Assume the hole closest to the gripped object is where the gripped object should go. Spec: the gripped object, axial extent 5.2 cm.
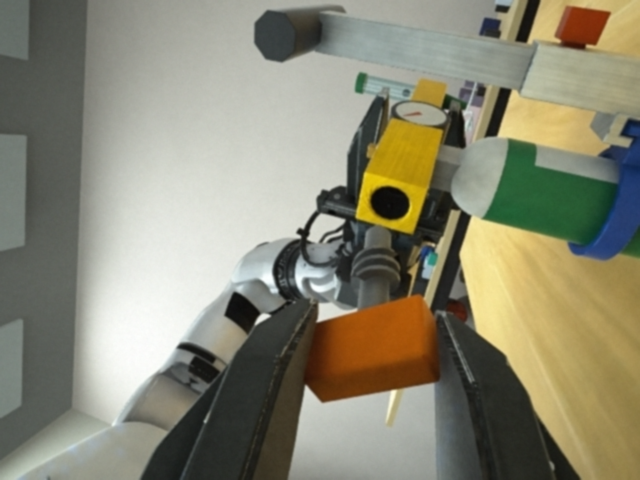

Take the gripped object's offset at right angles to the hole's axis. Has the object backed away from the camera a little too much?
No
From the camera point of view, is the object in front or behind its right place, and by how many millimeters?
In front, 2.4 mm
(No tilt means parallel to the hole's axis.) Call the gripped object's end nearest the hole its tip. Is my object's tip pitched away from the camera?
Yes.
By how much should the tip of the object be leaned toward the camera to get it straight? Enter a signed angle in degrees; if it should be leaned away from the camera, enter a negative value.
5.9°
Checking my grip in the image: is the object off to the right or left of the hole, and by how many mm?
Left, 0.7 mm
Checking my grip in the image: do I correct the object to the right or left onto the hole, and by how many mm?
Right, 0.7 mm
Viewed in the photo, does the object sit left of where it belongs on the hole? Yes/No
Yes
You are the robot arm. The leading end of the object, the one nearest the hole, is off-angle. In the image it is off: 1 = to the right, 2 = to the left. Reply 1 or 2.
2
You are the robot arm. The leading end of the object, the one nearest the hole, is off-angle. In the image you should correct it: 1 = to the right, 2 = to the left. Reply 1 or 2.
1
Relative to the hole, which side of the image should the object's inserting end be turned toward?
Right
